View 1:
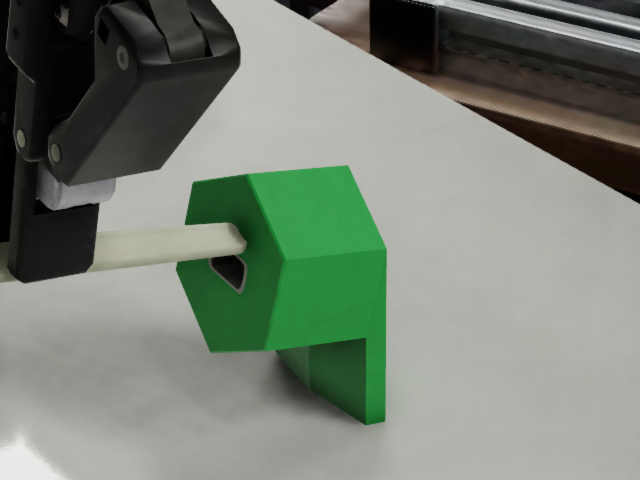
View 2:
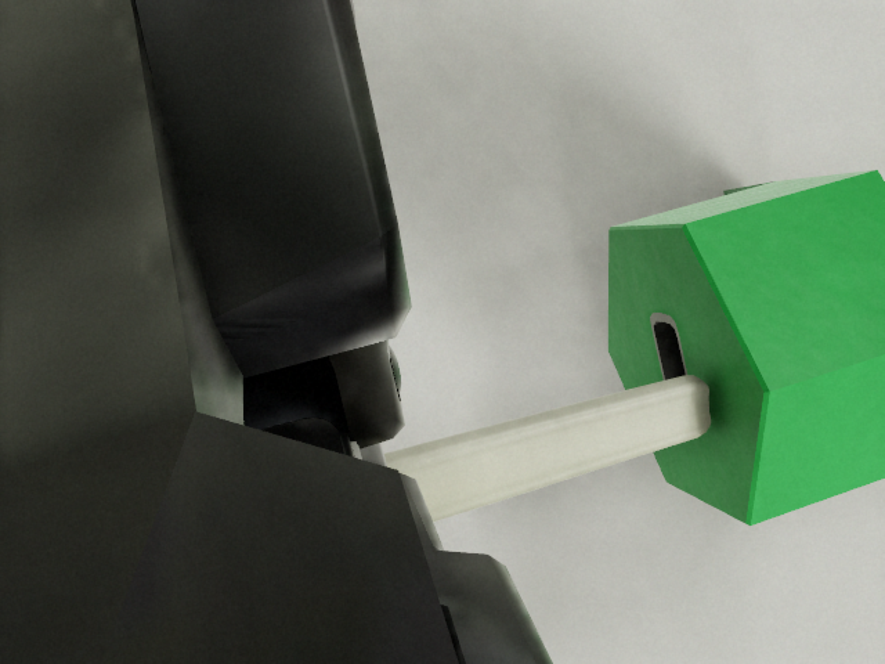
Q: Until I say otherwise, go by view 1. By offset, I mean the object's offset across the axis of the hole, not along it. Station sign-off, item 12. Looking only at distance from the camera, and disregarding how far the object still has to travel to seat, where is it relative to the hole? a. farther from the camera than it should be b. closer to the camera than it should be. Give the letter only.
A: b
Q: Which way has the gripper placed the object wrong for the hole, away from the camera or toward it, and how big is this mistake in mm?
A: Toward the camera, 9 mm.
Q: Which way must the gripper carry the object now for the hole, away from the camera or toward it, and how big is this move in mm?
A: Away from the camera, 9 mm.
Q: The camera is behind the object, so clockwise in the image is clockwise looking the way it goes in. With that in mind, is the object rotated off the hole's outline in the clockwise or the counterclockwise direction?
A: It's rotated off in the clockwise direction.
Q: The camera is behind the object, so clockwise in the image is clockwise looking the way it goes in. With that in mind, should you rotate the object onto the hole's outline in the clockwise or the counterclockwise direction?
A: Rotate it in the counterclockwise direction.
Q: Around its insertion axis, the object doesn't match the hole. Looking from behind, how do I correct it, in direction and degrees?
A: Counter-clockwise by 16.1°
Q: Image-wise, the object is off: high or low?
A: High
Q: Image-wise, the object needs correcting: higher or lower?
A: Lower
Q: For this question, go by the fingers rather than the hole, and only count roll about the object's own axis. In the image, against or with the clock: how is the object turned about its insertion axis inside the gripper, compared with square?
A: with the clock
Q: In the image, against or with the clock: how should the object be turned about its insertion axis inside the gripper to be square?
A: against the clock
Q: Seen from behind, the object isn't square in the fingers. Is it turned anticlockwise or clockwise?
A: clockwise
